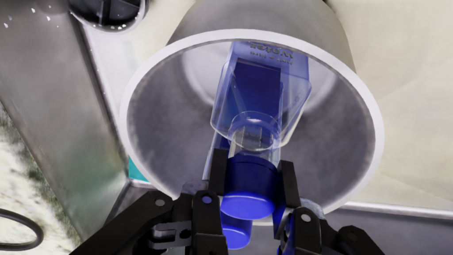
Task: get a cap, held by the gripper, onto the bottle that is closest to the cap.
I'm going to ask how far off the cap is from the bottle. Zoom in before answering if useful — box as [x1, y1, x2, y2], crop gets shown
[200, 100, 300, 200]
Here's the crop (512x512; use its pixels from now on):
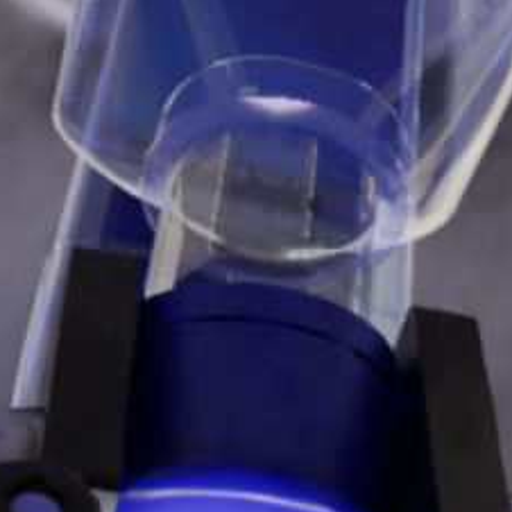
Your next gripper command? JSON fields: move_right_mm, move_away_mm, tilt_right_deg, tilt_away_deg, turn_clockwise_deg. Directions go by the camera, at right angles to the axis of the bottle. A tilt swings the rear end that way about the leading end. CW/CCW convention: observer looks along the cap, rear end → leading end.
{"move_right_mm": 0.1, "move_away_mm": 0.2, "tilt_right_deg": -2, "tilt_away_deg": -10, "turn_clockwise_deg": 0}
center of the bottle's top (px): (255, 330)
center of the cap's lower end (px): (250, 365)
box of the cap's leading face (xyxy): [105, 282, 397, 438]
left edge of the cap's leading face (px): (104, 348)
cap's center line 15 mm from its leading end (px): (238, 491)
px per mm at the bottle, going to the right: 9.1
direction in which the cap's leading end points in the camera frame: [0.12, -0.77, 0.62]
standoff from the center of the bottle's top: 5.3 mm
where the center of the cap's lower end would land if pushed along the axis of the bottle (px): (255, 329)
